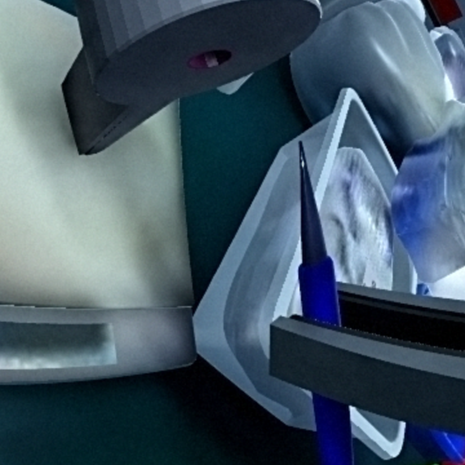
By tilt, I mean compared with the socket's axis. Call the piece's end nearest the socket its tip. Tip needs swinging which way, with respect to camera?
Away from the camera.
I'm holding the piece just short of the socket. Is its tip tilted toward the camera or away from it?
Toward the camera.
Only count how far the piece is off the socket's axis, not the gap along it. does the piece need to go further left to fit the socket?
yes
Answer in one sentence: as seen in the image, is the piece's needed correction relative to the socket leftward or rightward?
Its needed correction is leftward.
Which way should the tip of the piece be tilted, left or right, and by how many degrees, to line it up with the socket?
Left, 13 degrees
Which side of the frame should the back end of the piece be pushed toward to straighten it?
Right
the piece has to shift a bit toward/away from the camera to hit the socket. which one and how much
toward, 4.3 mm
